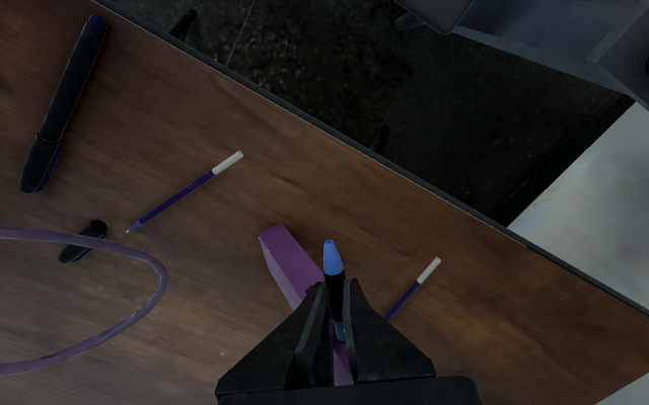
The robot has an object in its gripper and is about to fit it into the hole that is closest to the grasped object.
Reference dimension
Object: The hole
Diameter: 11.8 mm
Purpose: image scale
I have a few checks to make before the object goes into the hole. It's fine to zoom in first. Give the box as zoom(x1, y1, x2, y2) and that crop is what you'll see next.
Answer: zoom(300, 250, 410, 360)
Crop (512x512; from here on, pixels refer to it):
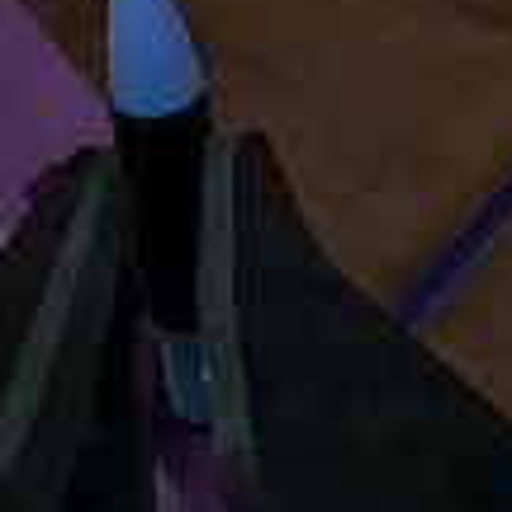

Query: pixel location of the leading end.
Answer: (213, 398)

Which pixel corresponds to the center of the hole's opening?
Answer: (217, 392)

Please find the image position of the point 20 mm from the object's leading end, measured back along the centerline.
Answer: (185, 247)

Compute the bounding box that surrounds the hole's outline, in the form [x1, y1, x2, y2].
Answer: [165, 351, 269, 436]

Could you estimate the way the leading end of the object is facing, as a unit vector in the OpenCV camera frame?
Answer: [0.16, 0.93, 0.34]

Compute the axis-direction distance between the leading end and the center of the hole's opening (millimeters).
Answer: 2.3 mm

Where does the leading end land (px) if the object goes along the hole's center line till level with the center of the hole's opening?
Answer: (216, 412)

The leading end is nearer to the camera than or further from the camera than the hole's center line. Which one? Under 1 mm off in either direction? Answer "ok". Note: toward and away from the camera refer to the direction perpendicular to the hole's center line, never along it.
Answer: nearer

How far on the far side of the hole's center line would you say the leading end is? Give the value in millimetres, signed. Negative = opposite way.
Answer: -2.6

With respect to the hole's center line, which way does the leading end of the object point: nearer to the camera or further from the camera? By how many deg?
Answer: nearer, 9 deg

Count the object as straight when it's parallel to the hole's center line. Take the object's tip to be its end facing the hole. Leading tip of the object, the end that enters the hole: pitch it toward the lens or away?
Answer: Away

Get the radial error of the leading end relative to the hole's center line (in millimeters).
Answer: 2.6 mm
